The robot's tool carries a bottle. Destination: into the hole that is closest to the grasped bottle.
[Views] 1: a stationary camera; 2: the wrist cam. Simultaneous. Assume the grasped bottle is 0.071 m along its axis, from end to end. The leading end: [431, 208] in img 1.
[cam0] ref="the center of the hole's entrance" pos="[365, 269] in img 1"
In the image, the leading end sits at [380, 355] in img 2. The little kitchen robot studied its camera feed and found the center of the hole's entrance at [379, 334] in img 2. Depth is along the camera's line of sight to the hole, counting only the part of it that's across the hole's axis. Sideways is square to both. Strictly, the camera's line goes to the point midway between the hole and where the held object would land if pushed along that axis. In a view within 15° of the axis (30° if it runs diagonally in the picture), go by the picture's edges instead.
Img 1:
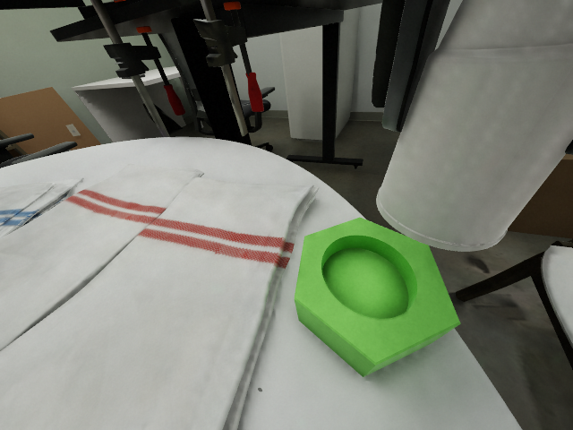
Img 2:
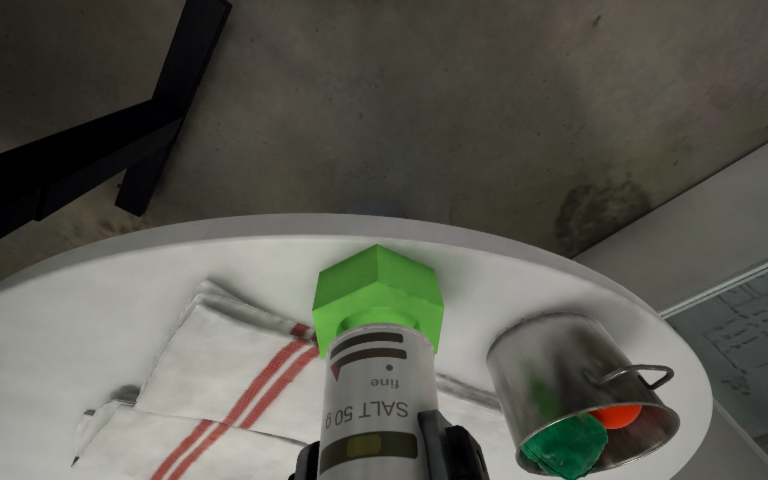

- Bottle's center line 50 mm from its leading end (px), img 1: [508, 62]
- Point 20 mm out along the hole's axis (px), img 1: [372, 246]
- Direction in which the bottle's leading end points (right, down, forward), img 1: [0.12, 0.73, 0.67]
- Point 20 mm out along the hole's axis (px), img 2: [380, 367]
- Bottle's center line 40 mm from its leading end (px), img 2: [383, 464]
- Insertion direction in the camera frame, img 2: [-0.04, -0.57, 0.82]
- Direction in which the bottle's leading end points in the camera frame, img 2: [-0.03, -0.57, 0.82]
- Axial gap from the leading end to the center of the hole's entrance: 32.1 mm
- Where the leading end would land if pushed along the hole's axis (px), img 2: [378, 301]
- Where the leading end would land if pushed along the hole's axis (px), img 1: [408, 252]

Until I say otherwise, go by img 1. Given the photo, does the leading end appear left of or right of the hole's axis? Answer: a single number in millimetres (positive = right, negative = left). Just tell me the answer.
15.0

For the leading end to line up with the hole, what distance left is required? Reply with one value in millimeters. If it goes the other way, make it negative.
15.0

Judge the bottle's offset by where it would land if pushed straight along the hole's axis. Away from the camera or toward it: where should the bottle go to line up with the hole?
Toward it

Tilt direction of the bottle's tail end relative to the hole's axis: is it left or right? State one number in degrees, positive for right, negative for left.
0
